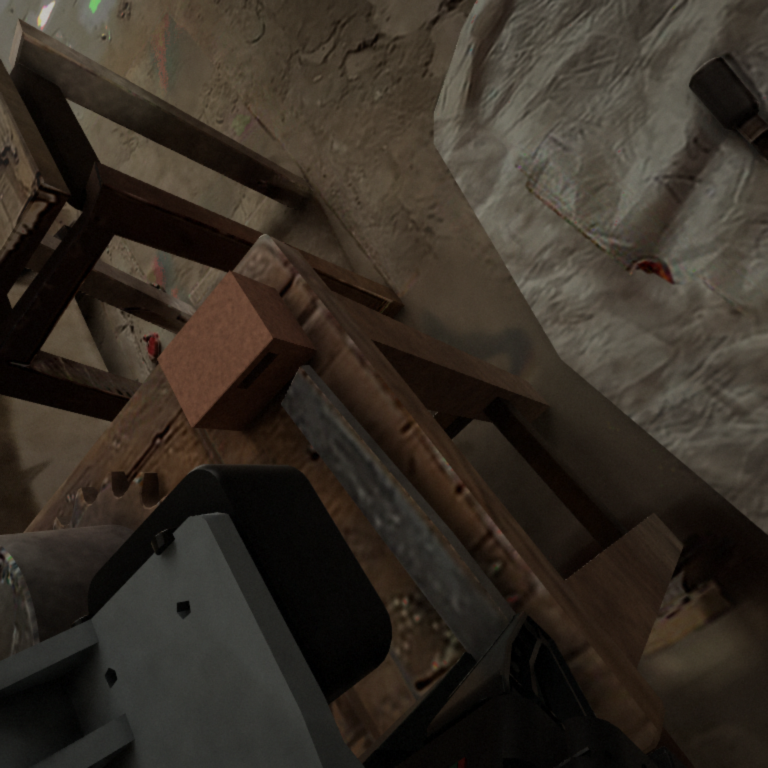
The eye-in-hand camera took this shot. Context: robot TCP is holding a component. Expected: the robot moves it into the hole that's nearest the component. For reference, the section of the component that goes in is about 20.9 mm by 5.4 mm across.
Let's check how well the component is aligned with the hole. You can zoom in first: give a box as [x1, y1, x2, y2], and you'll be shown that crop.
[160, 290, 460, 590]
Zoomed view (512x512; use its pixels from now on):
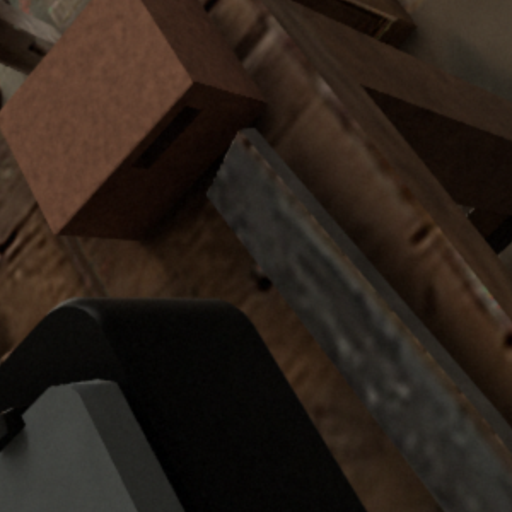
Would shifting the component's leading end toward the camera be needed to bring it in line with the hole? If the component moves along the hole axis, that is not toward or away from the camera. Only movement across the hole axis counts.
no
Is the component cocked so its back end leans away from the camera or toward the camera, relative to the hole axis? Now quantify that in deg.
away, 1 deg
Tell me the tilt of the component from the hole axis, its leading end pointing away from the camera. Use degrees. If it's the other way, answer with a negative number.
-1
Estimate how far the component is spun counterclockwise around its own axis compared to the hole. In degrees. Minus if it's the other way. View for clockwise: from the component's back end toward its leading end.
14
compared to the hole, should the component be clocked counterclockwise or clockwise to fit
clockwise
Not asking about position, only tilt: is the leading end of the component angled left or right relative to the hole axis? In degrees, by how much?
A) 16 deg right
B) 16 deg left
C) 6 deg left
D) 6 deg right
C
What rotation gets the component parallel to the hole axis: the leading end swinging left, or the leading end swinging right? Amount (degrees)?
right, 6 deg
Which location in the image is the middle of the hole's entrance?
(166, 138)
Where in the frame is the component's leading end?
(228, 158)
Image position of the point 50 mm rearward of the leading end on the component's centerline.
(355, 319)
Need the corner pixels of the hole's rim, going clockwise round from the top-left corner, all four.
(185, 105), (202, 110), (148, 169), (130, 166)
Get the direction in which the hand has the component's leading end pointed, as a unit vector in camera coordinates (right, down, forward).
[-0.61, -0.69, 0.38]
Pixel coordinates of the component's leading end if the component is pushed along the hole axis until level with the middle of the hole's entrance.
(200, 114)
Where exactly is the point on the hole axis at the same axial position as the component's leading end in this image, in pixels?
(193, 183)
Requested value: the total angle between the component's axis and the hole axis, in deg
6 deg
